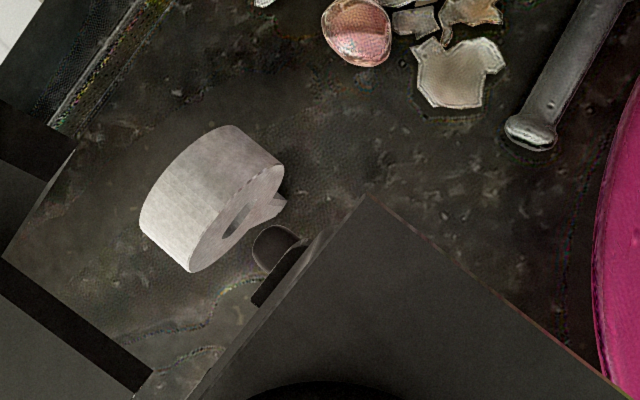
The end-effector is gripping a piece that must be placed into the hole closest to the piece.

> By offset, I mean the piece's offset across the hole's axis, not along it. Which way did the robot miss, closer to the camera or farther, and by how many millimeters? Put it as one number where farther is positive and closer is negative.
-4.5 mm
